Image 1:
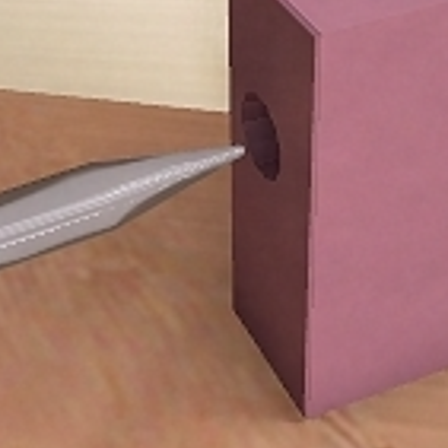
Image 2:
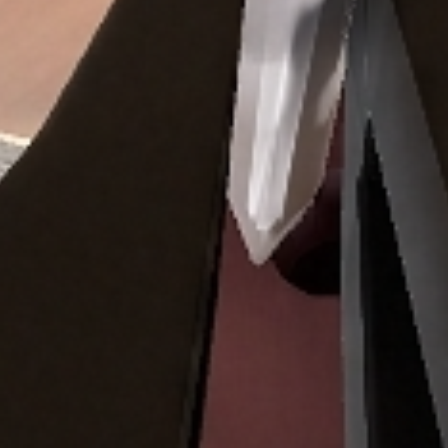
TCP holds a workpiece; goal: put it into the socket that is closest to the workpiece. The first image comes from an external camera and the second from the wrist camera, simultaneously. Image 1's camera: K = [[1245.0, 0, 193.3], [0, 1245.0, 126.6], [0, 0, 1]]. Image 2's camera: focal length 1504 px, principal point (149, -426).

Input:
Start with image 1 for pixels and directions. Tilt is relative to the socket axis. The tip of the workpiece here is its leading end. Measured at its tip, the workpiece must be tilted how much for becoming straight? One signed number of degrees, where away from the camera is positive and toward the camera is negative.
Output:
+14°
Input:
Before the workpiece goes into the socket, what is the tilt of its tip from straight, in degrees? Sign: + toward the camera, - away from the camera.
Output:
+14°
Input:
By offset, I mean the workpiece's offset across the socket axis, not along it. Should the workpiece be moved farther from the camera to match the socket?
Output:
Yes
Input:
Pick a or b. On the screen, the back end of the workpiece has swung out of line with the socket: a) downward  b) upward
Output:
a
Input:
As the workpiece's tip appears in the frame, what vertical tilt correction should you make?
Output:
Tip tilted down
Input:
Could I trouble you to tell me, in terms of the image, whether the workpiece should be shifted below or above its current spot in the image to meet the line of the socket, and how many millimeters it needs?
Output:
Above, 0.8 mm
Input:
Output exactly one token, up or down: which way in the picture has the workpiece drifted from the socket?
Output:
down
